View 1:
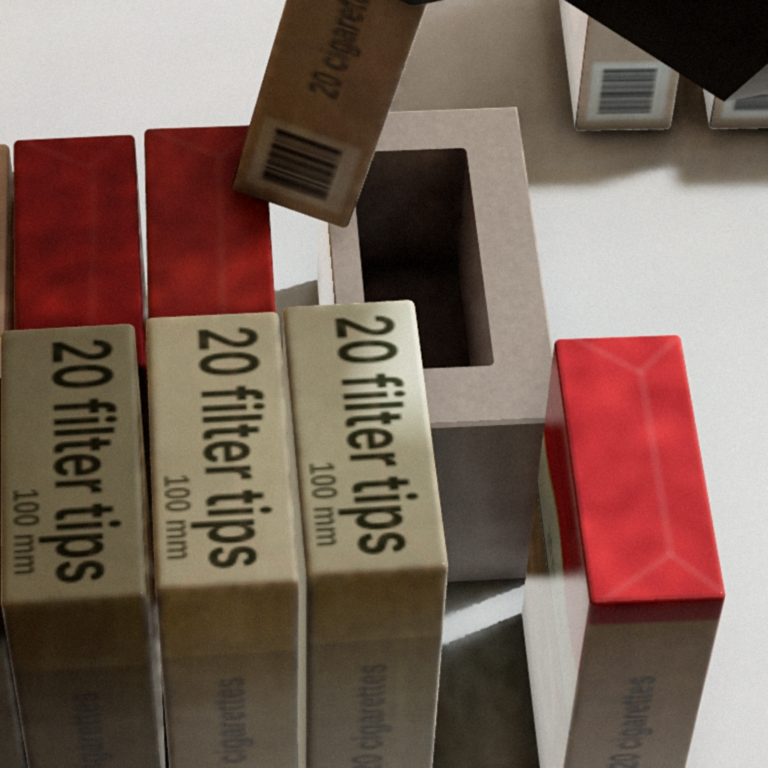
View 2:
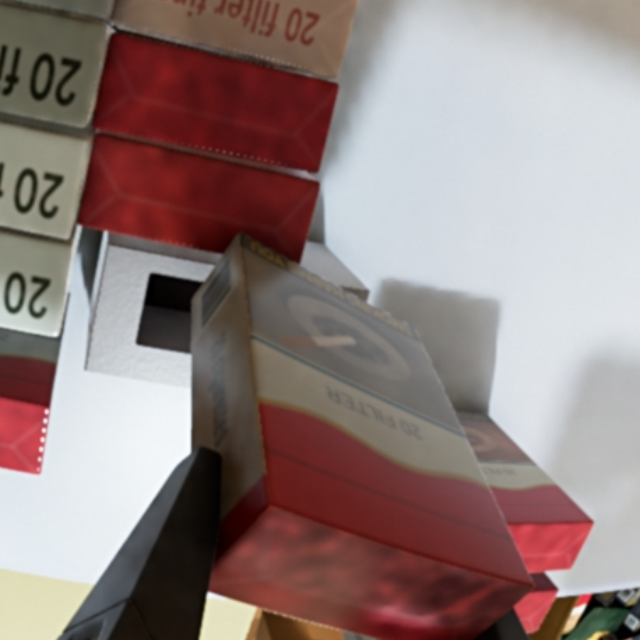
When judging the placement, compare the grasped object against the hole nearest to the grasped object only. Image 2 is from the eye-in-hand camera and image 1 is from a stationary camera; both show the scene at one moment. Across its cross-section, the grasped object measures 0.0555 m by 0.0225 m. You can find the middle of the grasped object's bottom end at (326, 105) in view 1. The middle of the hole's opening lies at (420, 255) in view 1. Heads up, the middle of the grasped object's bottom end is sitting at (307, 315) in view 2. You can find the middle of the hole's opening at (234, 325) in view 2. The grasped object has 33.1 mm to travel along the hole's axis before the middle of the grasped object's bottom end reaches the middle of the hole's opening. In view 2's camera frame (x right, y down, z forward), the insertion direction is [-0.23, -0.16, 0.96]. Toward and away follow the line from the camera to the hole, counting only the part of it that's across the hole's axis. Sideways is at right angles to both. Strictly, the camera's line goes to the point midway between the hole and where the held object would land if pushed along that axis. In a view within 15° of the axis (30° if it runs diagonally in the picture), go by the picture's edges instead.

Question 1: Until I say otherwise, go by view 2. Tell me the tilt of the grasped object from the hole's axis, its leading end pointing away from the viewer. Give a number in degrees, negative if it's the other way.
-7

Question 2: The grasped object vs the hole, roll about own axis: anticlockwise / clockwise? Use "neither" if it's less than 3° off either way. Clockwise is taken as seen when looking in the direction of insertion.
Clockwise

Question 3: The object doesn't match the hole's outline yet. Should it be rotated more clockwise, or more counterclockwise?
It should be rotated more counterclockwise.

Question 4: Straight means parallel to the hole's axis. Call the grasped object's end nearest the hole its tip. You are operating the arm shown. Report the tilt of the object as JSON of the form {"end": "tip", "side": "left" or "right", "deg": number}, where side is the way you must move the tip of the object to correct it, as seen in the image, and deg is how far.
{"end": "tip", "side": "left", "deg": 10}

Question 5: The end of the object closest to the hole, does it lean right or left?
It leans right.

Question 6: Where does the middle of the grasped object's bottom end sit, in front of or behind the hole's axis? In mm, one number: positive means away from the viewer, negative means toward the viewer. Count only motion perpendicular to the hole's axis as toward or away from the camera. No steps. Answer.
-7.8

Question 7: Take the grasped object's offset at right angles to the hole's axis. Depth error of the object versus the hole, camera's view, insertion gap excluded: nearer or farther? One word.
nearer

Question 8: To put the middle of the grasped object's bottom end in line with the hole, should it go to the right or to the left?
Left

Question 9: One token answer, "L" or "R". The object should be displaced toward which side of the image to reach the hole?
L

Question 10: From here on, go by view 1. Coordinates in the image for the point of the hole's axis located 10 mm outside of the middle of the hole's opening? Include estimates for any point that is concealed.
(422, 221)

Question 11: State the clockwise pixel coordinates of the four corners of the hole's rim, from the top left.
(350, 152), (466, 147), (494, 365), (370, 371)

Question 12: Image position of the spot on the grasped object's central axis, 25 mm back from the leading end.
(355, 16)

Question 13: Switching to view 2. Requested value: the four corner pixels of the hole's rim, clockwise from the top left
(149, 271), (332, 303), (313, 372), (134, 345)

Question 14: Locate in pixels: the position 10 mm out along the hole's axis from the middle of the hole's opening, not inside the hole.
(239, 338)

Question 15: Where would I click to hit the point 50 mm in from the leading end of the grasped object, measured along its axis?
(339, 446)

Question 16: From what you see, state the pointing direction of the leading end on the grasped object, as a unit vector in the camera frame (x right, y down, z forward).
[-0.12, -0.34, 0.93]

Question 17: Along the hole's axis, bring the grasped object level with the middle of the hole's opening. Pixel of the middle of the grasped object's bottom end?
(280, 274)

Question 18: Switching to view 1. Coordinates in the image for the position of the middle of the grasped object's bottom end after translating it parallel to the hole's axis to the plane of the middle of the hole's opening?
(325, 221)

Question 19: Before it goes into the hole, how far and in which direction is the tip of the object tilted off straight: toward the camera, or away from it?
3° away from the camera

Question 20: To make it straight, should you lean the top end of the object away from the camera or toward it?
away

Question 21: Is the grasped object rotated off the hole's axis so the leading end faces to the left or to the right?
Left

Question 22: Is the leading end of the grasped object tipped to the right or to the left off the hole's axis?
Left
